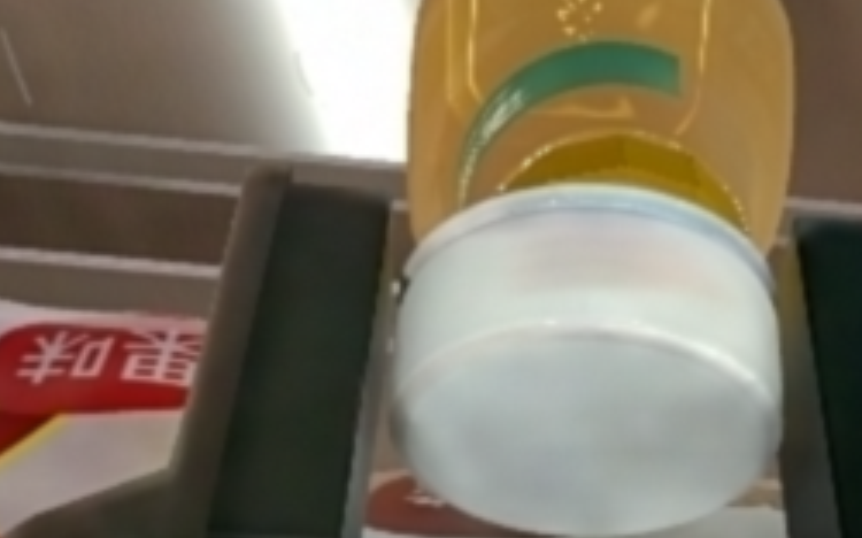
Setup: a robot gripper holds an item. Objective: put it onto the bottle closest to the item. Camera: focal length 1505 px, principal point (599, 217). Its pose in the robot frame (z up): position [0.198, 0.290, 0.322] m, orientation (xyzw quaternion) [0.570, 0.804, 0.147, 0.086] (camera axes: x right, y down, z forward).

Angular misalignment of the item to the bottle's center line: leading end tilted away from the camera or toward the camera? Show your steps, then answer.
Leading end at (587, 305)
10 mm back along its center line: (586, 385)
If it were straight, that would be at (589, 345)
The difference has a component of 45.7 px away from the camera
At about 9.23 px/mm, that's 45.7 / 9.23 = 5.0 mm
Its rear end leans asin(5.0 / 10) = 30° that way, so its leading end points toward the camera
So: Toward
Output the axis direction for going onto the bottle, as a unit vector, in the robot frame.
[0.00, 0.00, -1.00]
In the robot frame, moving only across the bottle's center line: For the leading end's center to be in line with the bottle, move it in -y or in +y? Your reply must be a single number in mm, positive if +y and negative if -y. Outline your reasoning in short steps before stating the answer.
Move right ≈ 3.1 mm, along [-0.40, 0.91, 0.00]
Move away from the camera ≈ 5.6 mm, along [0.91, 0.40, 0.00]
y: 3.1 × 0.91 + 5.6 × 0.4 = 5.1 mm
So: +5.1
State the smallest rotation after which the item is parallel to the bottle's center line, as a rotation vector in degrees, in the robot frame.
[8, -29, 0]
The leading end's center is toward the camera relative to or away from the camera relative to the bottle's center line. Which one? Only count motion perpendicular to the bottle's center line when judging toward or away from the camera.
Toward
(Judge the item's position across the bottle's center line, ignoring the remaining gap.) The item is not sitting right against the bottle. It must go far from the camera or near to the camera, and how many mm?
Far from the camera, by 5.6 mm.
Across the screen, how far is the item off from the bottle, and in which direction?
3.1 mm to the left
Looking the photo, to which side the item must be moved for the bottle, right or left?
Right
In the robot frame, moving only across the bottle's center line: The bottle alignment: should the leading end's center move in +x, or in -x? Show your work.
Move right ≈ 3.1 mm, along [-0.40, 0.91, 0.00]
Move away from the camera ≈ 5.6 mm, along [0.91, 0.40, 0.00]
x: 3.1 × -0.4 + 5.6 × 0.91 = 3.9 mm
So: +x
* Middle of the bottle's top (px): (616, 306)
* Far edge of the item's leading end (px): (603, 409)
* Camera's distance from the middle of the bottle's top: 17.0 cm
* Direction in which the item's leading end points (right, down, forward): [0.01, -0.76, 0.65]
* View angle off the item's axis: 53°
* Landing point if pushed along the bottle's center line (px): (585, 262)
